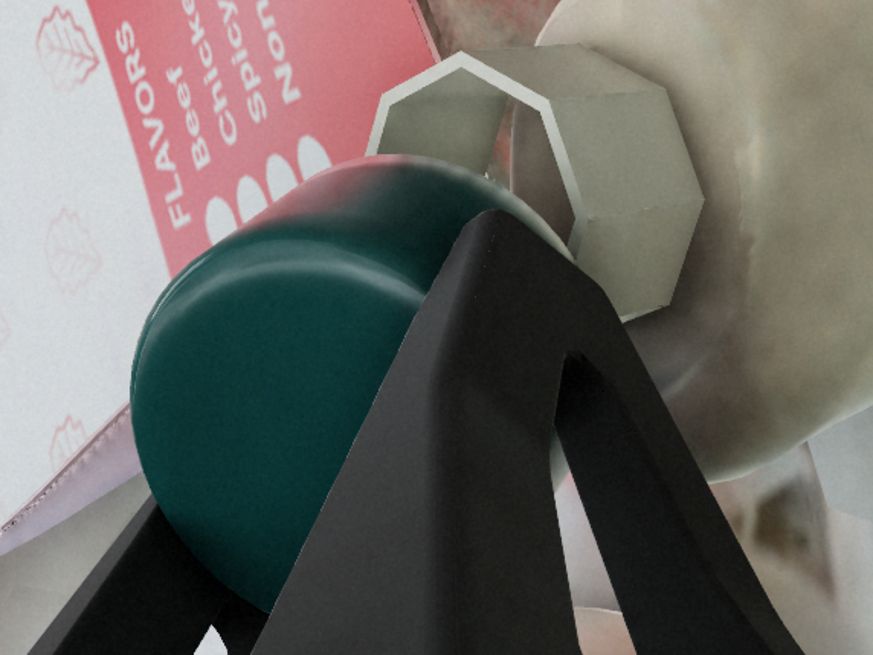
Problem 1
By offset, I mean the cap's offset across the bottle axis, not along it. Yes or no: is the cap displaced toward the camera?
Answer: Yes

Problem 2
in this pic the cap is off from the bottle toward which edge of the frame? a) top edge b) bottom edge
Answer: b

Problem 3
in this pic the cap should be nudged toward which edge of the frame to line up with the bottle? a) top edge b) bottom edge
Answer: a

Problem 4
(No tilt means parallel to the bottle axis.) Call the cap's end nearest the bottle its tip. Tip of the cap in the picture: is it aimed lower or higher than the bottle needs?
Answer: higher

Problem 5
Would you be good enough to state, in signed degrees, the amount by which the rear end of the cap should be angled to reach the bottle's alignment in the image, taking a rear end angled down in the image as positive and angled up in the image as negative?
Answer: -15.3°

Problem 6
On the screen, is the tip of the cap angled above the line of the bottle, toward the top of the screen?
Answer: Yes

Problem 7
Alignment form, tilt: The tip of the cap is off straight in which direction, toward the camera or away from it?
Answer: The tip is off straight by 19.1° away from the camera.

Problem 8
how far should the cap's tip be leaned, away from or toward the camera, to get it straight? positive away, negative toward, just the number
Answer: -19.1°

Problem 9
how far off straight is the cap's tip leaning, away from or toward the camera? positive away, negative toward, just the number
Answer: +19.1°
